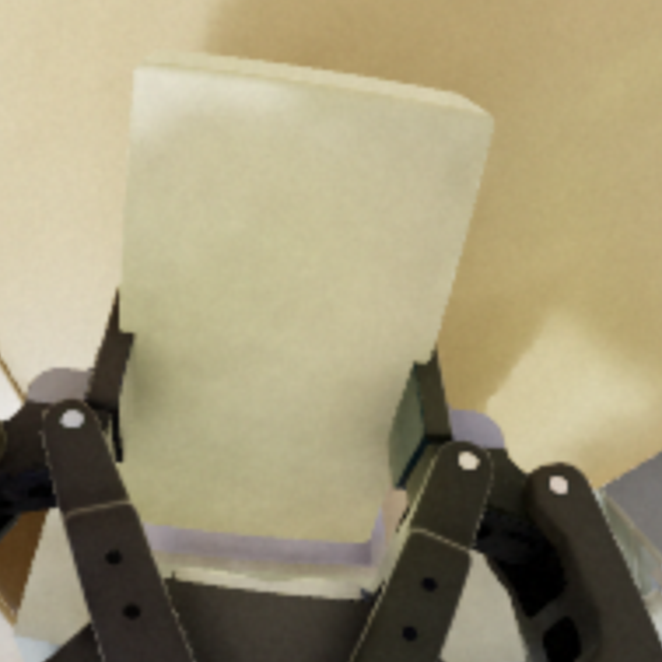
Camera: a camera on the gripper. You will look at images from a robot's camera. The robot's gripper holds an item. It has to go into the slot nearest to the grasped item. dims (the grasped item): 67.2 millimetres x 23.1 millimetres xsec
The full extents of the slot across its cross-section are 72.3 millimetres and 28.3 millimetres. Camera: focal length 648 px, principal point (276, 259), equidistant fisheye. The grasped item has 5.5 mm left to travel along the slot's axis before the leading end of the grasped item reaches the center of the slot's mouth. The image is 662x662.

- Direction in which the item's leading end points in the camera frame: [-0.14, 0.90, 0.41]
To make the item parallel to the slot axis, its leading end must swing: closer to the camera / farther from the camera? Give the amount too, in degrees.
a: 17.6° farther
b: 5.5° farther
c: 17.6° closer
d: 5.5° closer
b
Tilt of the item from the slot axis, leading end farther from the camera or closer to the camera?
Closer
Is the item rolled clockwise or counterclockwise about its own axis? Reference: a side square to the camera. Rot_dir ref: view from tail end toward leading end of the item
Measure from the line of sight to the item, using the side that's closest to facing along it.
Counterclockwise
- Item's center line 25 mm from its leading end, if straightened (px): (254, 445)
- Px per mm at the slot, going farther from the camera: 2.8
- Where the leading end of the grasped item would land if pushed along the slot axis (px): (243, 518)
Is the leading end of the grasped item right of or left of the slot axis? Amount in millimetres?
4 mm left
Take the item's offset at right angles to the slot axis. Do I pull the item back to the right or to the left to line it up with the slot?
right
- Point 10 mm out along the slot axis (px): (262, 498)
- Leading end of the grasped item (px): (244, 506)
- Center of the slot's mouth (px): (258, 519)
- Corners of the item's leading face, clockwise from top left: (130, 463), (359, 487), (368, 546), (116, 521)
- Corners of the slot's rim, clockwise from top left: (138, 469), (378, 489), (389, 566), (122, 546)
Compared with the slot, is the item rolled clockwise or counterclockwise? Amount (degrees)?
0.1° counterclockwise
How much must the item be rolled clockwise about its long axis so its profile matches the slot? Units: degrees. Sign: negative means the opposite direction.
0.1
